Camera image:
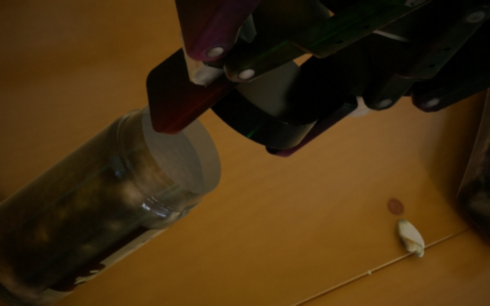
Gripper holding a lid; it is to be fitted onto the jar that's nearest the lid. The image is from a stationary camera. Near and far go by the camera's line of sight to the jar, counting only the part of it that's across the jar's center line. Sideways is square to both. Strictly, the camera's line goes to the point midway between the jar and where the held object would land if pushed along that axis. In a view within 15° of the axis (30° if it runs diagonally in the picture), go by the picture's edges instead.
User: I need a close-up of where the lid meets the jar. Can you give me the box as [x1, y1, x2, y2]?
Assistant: [130, 0, 380, 250]
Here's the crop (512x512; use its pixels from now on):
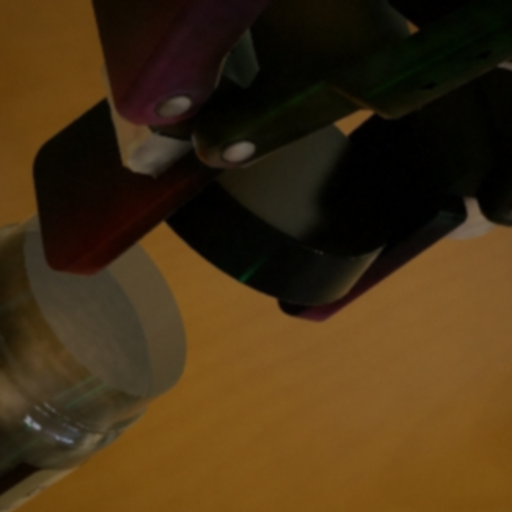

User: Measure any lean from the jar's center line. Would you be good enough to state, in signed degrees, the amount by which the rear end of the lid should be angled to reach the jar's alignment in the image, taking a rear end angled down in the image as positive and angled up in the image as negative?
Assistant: +13.9°

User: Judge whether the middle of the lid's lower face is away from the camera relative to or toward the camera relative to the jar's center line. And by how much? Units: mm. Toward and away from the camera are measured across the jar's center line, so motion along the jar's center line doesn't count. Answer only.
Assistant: Toward, 2 mm

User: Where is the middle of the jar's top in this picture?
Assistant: (106,298)

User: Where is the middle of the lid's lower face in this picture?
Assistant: (239,202)

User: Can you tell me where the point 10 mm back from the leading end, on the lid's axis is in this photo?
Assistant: (276,158)

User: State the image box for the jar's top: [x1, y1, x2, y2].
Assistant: [23, 201, 186, 396]

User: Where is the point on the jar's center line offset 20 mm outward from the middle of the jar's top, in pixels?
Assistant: (194,237)

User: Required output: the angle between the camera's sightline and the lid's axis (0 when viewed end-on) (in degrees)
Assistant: 62.4°

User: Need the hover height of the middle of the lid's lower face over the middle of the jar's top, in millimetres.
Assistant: 31 mm

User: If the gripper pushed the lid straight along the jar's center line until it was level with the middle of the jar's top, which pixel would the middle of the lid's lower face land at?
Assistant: (99,300)

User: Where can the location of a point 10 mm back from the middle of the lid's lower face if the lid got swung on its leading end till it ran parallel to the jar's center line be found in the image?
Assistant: (285,171)
